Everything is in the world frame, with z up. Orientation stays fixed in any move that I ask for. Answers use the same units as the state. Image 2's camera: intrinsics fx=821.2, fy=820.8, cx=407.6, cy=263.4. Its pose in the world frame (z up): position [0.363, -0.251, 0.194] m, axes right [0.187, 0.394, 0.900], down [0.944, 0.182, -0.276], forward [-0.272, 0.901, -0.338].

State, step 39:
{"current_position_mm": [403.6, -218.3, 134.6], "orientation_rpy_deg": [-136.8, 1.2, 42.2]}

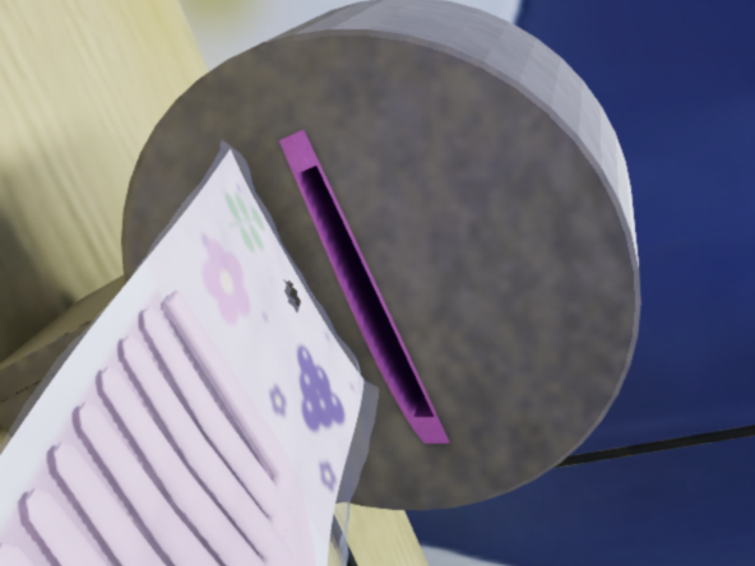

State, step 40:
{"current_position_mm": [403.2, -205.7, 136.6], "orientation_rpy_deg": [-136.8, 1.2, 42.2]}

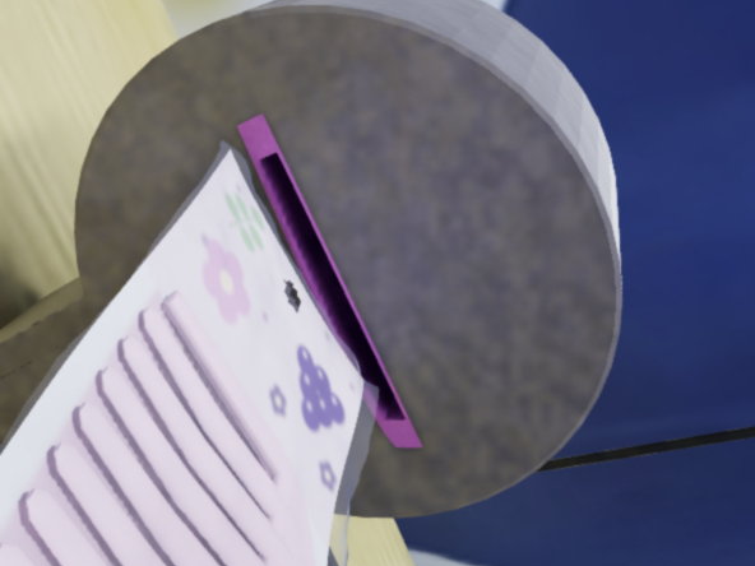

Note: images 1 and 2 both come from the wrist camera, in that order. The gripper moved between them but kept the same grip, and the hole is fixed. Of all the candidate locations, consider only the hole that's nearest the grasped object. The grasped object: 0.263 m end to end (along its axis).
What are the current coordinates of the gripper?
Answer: [403.2, -205.7, 136.6]

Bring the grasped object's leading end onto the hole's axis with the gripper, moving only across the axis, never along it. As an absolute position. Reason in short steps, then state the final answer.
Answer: Now at [403.2, -205.7, 136.6]
Move by [7.0, 5.2, 1.3]
x: 403.2 + 7.0 = 410.2
y: -205.7 + 5.2 = -200.5
z: 136.6 + 1.3 = 137.9
Answer: [410.2, -200.5, 137.9]

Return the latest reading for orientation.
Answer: [-136.8, 1.2, 42.2]
